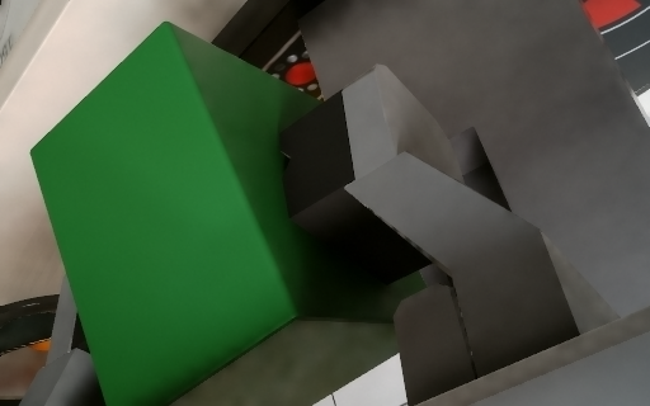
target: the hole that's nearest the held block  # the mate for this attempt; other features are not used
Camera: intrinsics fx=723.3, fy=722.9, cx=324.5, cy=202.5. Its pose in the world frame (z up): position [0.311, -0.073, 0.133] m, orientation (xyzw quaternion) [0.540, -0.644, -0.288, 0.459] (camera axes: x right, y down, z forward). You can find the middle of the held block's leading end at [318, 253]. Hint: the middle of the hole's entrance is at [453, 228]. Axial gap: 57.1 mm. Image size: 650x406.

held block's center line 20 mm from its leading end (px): [235, 238]
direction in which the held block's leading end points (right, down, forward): [0.52, 0.16, 0.84]
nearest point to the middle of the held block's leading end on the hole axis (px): [304, 164]
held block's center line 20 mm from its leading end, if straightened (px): [231, 230]
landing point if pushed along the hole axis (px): [467, 292]

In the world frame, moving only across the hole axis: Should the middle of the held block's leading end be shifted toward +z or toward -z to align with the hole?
-z

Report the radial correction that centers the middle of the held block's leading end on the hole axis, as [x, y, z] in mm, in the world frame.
[1.4, -1.9, -14.7]

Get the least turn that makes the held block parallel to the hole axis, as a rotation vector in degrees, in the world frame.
[-2, 3, 1]

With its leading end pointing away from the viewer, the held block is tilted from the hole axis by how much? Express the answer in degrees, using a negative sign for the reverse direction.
3

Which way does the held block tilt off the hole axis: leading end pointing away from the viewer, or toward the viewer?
away

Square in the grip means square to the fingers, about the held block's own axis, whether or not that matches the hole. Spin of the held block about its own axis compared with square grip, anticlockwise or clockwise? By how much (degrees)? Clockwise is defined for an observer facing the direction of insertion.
6 deg anticlockwise

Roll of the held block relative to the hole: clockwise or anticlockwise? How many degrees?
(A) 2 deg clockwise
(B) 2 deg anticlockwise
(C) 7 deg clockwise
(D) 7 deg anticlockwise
D

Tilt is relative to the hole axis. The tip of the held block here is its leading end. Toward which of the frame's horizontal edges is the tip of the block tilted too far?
Toward the top edge

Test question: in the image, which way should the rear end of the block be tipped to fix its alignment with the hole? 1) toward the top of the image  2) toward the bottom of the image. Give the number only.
1

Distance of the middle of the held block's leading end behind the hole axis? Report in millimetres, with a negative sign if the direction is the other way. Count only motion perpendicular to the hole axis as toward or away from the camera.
-8.3

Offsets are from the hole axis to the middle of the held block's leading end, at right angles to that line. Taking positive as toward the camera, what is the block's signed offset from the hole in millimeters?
+8.3 mm
